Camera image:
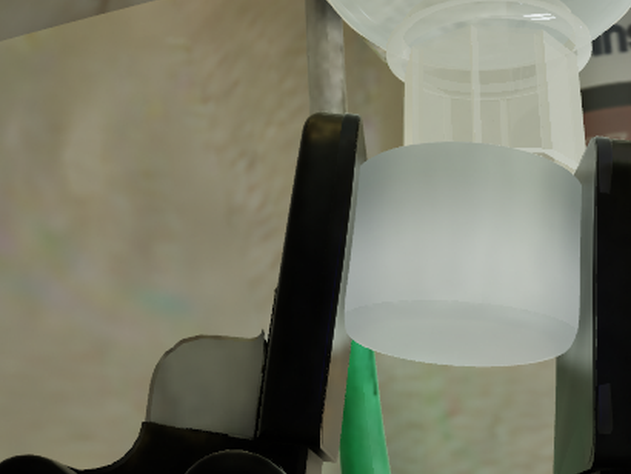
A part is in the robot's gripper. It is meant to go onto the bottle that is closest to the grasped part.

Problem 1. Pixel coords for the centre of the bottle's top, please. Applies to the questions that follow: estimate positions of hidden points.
[494, 178]
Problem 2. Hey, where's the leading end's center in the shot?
[467, 194]
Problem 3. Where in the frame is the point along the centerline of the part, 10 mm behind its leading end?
[462, 270]
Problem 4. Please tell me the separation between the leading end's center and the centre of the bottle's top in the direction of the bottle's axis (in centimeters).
0.26
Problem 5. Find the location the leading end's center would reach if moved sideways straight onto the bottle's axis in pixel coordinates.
[495, 198]
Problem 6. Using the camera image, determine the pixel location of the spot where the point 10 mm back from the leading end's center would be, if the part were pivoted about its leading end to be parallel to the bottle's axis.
[470, 273]
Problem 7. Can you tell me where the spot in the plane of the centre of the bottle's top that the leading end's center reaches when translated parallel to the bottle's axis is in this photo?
[467, 174]
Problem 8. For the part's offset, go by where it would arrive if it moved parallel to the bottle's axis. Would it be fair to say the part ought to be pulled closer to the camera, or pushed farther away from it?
pushed
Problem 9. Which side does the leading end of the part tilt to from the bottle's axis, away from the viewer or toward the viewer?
Away
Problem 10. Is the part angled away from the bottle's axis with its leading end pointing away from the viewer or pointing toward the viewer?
Away
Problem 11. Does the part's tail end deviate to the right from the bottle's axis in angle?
No
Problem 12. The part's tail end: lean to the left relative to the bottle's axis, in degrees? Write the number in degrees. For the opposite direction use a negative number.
5
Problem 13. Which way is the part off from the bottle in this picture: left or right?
left
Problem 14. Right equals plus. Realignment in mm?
3.5 mm
